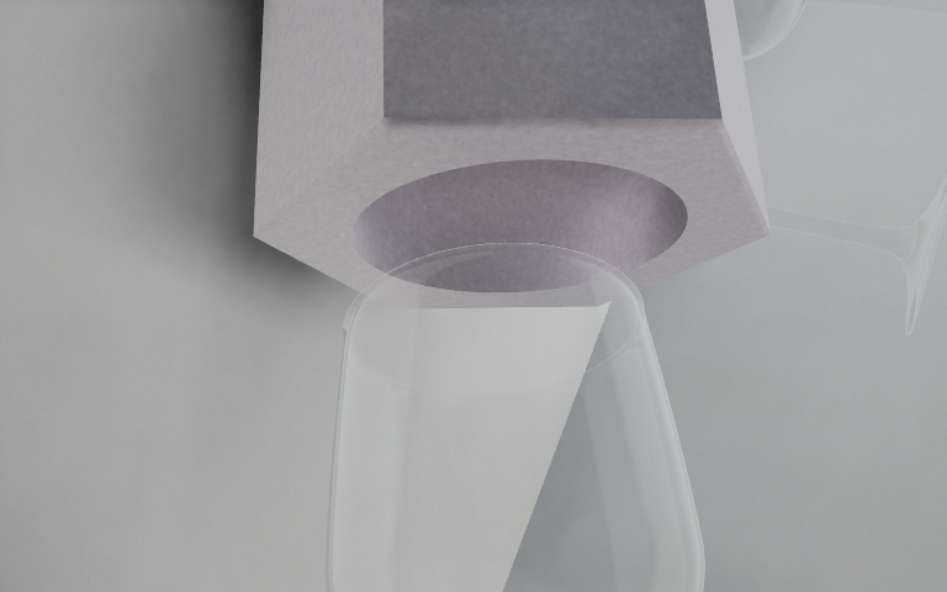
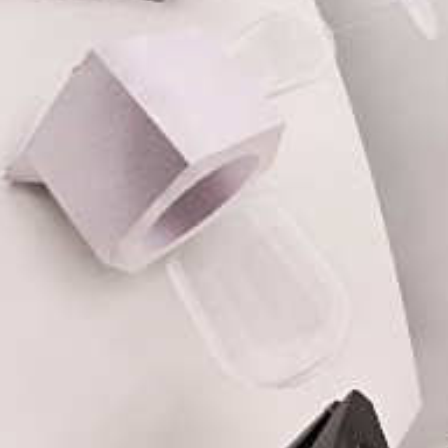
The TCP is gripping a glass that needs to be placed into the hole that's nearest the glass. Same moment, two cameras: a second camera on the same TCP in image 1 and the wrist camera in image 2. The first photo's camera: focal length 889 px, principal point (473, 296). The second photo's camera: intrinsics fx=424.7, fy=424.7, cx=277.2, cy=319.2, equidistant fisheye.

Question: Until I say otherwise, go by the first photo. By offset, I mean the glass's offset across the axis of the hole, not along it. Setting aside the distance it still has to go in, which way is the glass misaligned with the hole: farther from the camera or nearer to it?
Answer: Farther
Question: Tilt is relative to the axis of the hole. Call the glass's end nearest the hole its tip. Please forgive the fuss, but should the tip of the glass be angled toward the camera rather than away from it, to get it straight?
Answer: Yes
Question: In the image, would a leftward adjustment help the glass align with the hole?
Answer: No
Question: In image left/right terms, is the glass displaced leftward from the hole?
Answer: Yes
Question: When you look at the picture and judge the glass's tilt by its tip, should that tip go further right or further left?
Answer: The tip should go further right.
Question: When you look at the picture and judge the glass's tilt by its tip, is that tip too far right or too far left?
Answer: The tip is too far left.
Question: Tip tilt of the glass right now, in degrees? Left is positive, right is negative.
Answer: +2°
